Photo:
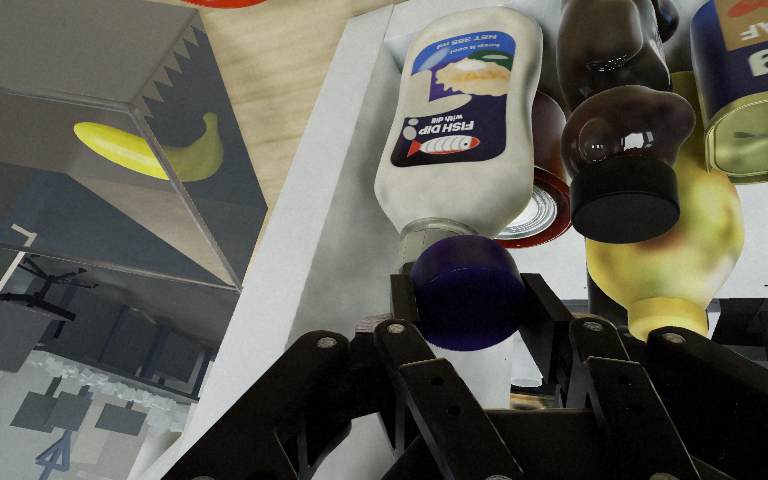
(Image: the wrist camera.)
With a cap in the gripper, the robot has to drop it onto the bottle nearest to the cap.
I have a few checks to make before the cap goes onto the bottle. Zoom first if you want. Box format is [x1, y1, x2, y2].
[390, 120, 670, 400]
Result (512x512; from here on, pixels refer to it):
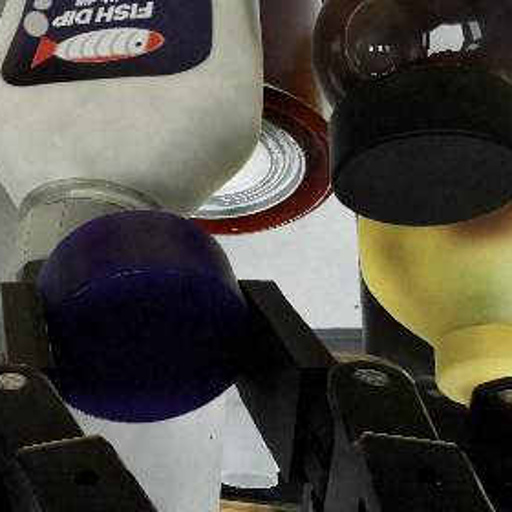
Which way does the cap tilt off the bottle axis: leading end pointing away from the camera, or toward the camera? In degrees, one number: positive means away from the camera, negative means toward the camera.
24.3
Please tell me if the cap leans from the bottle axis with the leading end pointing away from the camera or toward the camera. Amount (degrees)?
Away, 24.3 degrees
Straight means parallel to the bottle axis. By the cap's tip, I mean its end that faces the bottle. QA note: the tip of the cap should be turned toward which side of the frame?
Right
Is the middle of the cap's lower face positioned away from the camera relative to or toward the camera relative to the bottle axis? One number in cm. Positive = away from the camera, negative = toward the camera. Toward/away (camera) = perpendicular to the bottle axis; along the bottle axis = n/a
-2.67
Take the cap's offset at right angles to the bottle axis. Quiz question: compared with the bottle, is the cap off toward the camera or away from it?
Toward it
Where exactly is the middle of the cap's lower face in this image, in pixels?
[131, 291]
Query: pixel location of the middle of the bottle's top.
[83, 290]
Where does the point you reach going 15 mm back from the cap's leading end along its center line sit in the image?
[143, 343]
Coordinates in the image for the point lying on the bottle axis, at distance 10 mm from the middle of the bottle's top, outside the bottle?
[77, 328]
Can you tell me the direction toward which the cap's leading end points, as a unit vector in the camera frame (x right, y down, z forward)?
[-0.02, -0.58, 0.81]
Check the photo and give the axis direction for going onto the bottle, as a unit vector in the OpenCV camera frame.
[0.19, -0.85, 0.49]
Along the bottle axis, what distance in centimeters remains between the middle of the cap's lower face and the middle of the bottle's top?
1.15 cm
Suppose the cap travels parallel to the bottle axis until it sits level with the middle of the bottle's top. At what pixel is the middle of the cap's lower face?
[137, 242]
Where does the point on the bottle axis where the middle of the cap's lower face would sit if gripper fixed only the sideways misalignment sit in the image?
[76, 334]
